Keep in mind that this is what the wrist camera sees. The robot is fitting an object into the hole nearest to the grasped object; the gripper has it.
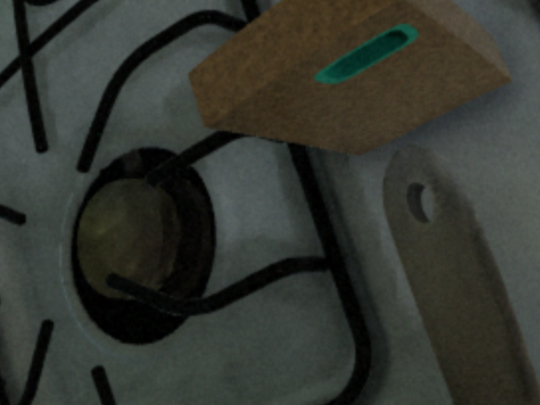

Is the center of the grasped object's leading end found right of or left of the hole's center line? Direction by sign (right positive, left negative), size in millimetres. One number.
0.5

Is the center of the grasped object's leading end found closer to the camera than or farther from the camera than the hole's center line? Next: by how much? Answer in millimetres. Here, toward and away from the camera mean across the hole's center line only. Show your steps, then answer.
Leading end at (406, 149), hole at (366, 55)
Gap along the axis ≈ 28.7 mm
Pushed straight in, it lands at (371, 62)
Its miss has a component of 8.0 px farther from the camera
Scale that way ≈ 1.6 px/mm
Offset = 8.0 / 1.6 = 5.0 mm
So: 5.0 mm farther

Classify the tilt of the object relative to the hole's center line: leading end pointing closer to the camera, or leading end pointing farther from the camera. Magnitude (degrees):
1° farther

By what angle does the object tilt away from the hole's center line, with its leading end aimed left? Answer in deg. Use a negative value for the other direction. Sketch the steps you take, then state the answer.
Leading end at (406, 149)
50 mm back along its center line: (470, 324)
If it were straight, that would be at (471, 323)
The difference has a component of 1.6 px left
At about 3.89 px/mm, that's 1.6 / 3.89 = 0.4 mm
Its back end leans asin(0.4 / 50) = 0° that way
So: 0
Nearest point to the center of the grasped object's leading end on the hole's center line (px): (402, 144)
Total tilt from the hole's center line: 1°
